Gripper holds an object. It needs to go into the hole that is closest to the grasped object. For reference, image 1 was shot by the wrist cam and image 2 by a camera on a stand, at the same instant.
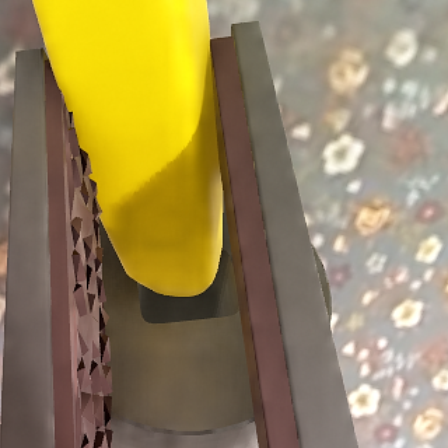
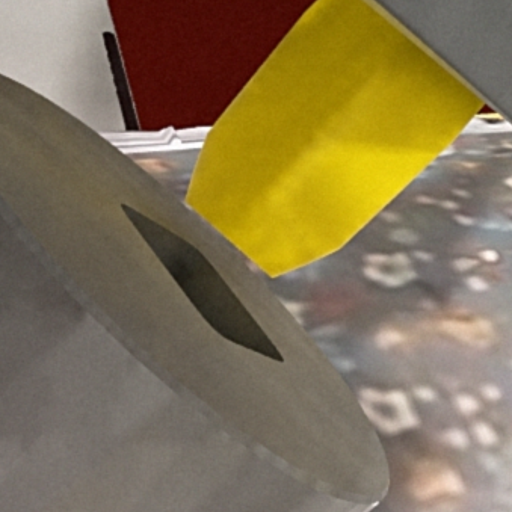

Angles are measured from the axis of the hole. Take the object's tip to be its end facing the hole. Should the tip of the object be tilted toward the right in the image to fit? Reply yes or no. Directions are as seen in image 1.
no
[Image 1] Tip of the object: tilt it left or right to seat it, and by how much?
Left by 9°
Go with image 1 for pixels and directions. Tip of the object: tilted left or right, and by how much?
Right by 9°
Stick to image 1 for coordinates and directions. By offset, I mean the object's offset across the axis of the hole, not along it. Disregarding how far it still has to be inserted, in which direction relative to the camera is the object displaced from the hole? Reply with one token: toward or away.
toward
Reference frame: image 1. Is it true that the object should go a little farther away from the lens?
Yes
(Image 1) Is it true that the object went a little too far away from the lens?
No
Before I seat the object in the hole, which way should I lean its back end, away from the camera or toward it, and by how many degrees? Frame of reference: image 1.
Toward the camera, by 3 degrees.
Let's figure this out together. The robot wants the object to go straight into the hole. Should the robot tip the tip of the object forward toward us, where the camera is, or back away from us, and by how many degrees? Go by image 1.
Back away from us, 3 degrees.
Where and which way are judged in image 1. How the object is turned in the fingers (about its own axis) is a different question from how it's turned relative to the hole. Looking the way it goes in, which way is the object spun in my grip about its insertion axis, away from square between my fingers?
Clockwise
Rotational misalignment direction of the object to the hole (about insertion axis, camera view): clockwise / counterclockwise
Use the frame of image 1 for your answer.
clockwise
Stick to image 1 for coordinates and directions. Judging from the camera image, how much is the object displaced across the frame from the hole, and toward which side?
2.0 mm toward the left
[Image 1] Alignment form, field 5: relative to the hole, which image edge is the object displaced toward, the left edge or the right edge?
Left edge
